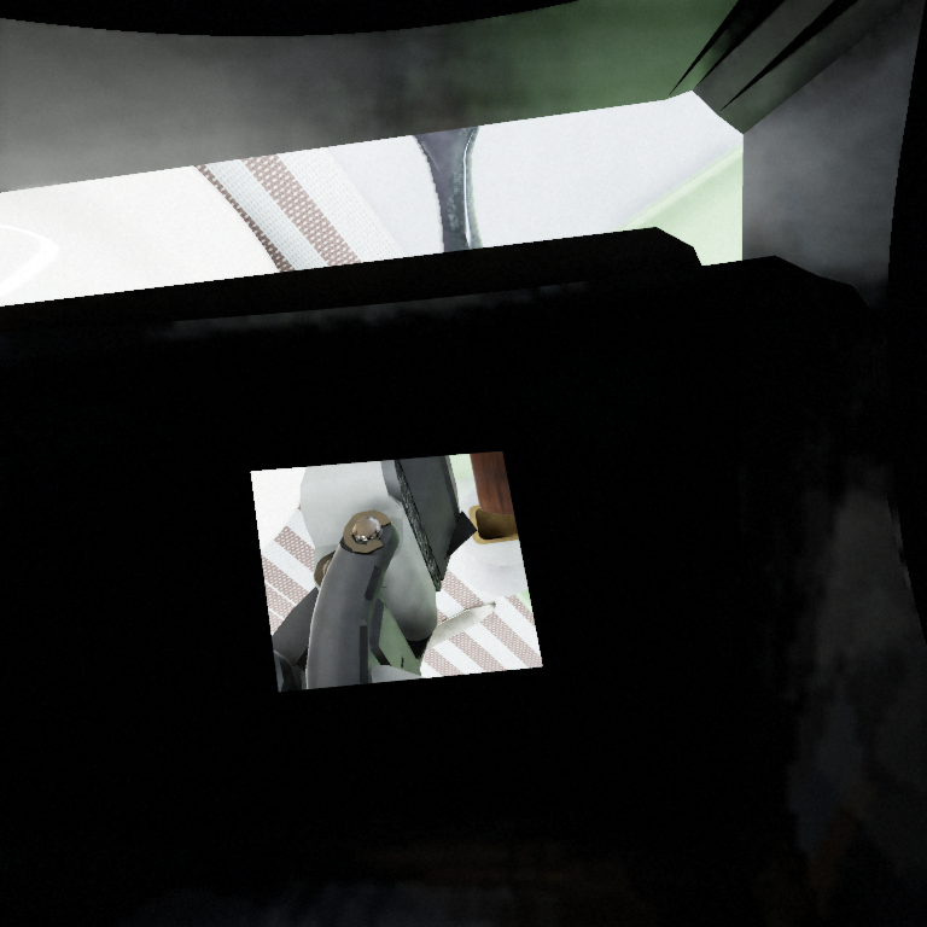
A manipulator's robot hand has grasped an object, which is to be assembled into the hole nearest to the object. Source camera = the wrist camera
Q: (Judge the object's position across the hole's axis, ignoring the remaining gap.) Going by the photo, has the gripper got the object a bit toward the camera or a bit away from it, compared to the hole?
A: A bit away from the camera, 2.8 mm.
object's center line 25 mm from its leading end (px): [498, 471]
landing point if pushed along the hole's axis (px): [502, 514]
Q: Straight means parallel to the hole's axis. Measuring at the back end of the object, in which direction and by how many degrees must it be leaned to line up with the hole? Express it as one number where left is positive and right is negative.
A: -6.0°
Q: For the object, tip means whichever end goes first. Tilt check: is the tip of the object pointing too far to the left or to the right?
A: right
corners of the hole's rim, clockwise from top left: [474, 509], [527, 502], [534, 533], [479, 541]
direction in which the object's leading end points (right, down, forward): [0.13, 0.50, 0.86]
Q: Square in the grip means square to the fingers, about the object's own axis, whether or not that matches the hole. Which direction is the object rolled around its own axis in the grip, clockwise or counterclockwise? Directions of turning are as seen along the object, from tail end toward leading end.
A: clockwise
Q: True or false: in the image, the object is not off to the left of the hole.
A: False
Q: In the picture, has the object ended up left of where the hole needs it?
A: Yes
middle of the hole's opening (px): [503, 521]
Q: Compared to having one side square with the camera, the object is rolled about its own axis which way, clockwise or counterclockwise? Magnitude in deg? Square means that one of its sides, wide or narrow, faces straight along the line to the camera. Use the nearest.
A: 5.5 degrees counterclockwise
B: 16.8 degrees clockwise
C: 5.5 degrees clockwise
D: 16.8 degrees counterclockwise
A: B
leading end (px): [503, 505]
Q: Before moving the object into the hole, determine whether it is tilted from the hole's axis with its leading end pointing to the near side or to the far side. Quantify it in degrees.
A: 0.9 degrees to the far side
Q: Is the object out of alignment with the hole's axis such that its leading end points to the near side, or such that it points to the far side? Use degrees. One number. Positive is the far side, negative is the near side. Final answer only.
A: 0.9
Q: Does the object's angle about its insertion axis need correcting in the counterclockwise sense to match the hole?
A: Yes.
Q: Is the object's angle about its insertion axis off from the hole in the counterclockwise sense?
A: No.
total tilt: 6.1 degrees
